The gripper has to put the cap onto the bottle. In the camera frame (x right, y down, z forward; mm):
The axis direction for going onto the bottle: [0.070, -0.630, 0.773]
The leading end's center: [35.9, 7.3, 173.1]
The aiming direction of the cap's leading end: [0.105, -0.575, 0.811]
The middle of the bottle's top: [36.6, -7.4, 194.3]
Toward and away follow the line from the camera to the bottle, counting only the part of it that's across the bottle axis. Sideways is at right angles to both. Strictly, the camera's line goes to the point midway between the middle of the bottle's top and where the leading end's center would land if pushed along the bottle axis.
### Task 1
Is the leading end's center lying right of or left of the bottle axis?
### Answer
right
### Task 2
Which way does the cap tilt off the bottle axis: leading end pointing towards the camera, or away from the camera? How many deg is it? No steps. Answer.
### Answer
4.2° away
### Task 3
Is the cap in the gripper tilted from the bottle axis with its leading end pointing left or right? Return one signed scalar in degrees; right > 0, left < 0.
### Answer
1.1
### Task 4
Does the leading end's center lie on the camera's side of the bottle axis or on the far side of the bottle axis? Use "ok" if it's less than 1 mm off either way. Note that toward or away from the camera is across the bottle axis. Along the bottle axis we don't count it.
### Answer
camera's side
